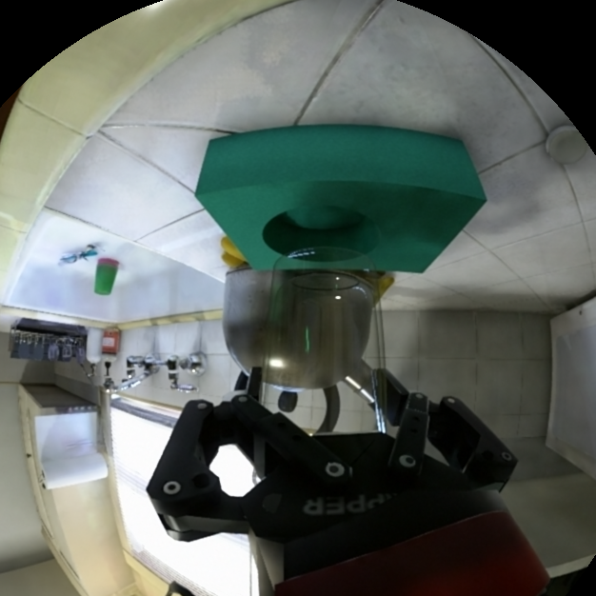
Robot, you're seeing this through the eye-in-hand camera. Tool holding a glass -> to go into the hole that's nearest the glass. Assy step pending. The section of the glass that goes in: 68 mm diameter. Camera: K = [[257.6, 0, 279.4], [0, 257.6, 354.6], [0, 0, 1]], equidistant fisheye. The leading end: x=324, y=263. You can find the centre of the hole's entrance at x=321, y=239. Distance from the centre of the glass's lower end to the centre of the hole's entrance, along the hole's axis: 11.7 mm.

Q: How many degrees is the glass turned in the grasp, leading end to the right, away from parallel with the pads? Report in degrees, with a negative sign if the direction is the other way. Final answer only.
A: -0.1
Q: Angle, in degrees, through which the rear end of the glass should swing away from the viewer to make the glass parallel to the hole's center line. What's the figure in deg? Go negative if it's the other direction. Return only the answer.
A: -4.5
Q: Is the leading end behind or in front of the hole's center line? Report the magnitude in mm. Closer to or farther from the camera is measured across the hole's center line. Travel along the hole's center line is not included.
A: 10.8 mm behind
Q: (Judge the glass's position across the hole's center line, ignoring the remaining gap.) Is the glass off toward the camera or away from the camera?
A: away from the camera
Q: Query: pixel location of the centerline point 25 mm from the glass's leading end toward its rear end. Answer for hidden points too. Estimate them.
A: x=324, y=302
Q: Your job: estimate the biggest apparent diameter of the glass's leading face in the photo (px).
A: 97
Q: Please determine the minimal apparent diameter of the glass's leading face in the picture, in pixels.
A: 31
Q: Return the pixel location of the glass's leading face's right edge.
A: x=372, y=264
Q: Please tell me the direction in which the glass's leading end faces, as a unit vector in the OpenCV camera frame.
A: [0.02, -1.00, -0.03]
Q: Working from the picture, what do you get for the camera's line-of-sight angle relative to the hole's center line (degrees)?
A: 61.4
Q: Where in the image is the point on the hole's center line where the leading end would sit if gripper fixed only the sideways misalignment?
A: x=321, y=256
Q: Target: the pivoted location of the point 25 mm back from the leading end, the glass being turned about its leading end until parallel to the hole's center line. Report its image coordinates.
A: x=324, y=301
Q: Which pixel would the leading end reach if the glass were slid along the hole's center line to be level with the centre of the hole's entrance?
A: x=324, y=246
